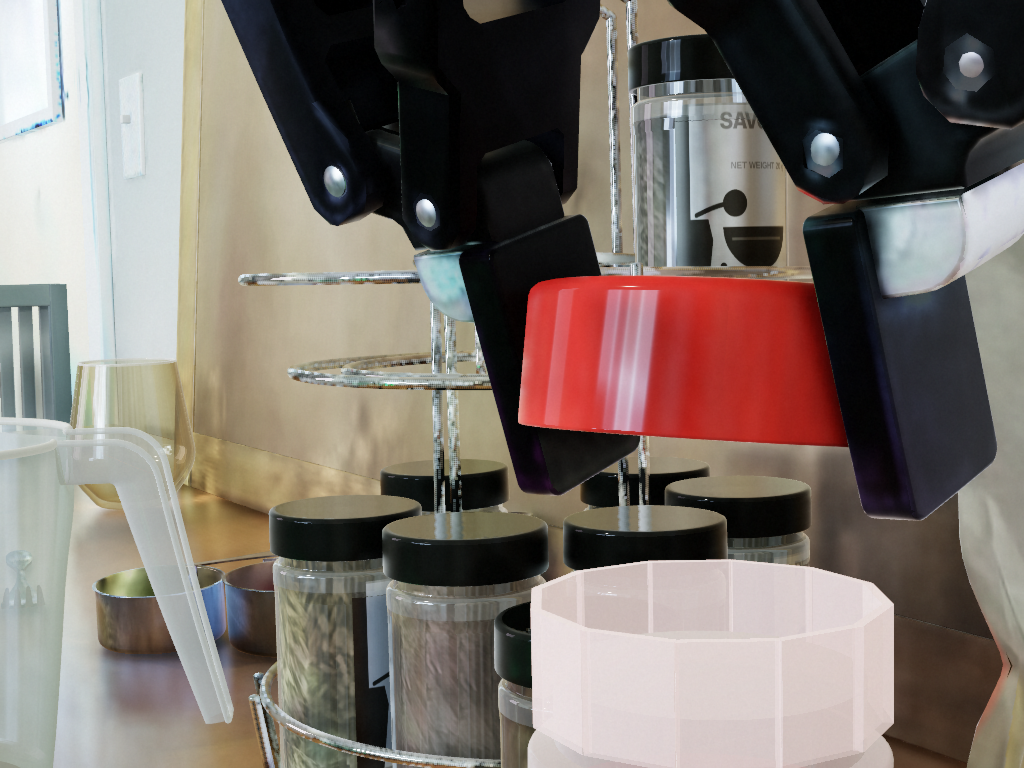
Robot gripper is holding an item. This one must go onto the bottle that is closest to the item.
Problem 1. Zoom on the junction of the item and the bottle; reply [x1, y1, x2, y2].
[380, 158, 990, 768]
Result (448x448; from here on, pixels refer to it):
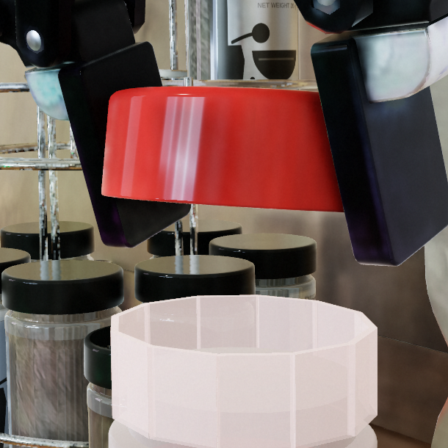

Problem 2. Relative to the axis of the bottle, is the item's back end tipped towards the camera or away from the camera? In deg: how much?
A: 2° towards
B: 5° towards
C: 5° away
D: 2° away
C

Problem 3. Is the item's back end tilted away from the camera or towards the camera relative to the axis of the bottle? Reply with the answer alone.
Away

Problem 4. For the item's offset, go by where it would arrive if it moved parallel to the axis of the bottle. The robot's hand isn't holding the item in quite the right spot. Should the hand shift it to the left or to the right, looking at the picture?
It should shift it to the left.

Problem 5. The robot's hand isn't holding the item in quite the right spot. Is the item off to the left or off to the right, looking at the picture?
It's off to the right.

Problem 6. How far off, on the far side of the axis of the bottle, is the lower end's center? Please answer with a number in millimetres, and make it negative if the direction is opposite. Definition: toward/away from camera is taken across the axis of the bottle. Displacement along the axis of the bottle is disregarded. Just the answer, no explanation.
3

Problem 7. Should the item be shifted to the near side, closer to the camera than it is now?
Yes

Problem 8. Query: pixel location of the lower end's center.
(249, 204)

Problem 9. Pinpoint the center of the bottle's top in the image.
(239, 321)

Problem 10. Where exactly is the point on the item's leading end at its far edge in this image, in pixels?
(247, 200)

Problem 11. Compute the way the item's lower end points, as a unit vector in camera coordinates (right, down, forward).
[-0.06, 1.00, 0.00]

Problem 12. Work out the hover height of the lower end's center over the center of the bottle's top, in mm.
21 mm

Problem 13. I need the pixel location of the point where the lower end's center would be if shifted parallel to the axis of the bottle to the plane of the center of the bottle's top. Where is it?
(250, 317)

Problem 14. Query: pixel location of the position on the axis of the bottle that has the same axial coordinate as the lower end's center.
(238, 206)

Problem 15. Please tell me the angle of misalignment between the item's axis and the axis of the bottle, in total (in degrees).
7°
